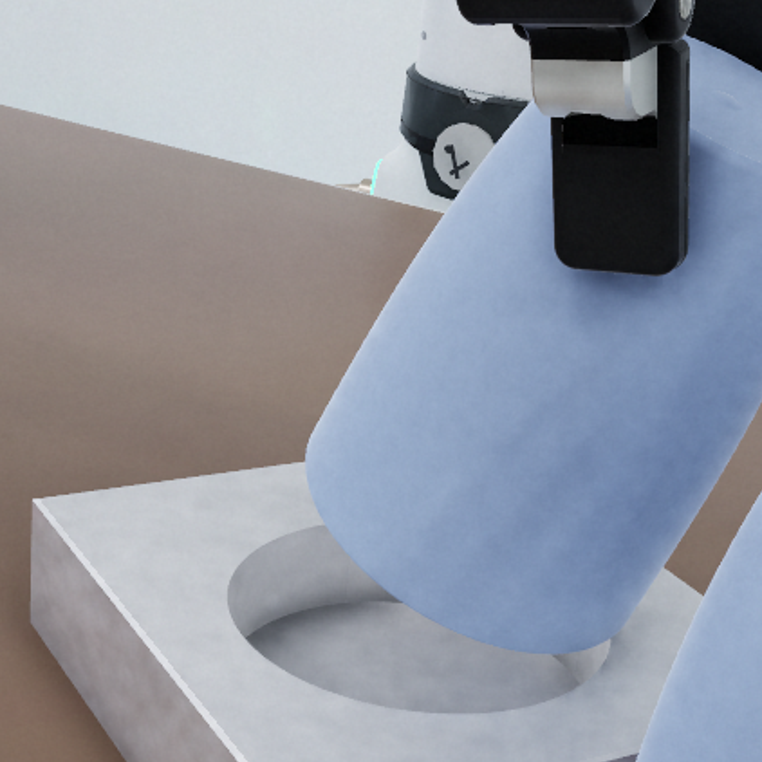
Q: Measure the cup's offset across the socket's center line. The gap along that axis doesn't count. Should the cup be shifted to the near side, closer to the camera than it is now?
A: Yes
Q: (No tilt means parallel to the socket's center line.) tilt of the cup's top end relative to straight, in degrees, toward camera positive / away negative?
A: +10°
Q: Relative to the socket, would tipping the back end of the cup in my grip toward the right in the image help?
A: No
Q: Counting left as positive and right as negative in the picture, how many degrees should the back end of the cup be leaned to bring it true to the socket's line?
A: 19°
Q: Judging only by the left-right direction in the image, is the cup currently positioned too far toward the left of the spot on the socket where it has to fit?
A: No
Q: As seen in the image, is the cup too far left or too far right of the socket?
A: Too far right
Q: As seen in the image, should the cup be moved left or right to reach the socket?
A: Left
